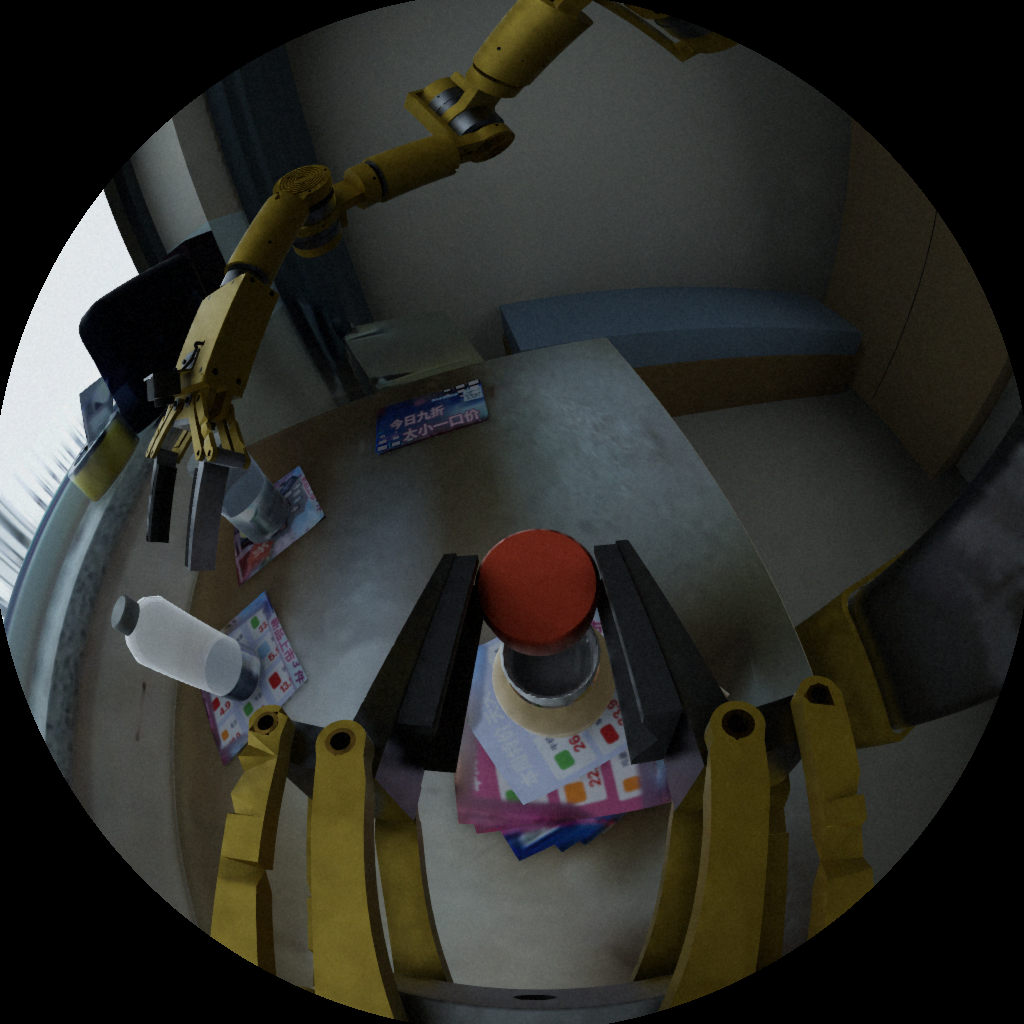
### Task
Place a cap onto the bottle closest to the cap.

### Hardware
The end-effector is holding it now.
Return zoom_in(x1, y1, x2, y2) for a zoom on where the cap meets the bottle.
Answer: zoom_in(380, 420, 690, 730)
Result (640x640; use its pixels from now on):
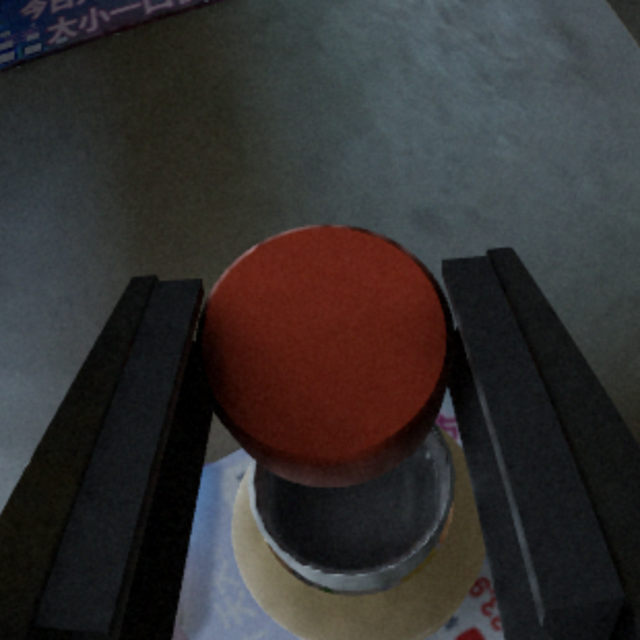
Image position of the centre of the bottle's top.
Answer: [351, 480]
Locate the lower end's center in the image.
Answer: [331, 375]
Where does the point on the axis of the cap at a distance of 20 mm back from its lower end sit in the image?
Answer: [322, 335]
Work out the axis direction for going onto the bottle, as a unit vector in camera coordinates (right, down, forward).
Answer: [0.14, 0.59, 0.80]
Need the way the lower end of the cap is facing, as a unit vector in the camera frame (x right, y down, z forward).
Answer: [0.13, 0.52, 0.84]
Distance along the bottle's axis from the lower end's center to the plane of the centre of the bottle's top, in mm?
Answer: Hard to tell when looking along the axis: about 0 to 11 mm. A look from the side would help.
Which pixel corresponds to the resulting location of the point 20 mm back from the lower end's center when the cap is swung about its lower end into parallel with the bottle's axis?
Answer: [321, 326]
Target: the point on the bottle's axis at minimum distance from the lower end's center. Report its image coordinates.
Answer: [349, 472]
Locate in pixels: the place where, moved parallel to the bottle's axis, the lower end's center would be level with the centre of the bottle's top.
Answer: [333, 386]
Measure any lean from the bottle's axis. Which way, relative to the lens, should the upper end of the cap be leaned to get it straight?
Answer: Away from the lens
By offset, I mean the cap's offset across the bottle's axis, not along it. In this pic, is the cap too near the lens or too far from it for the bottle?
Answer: Too far
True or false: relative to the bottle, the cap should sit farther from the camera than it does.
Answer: False
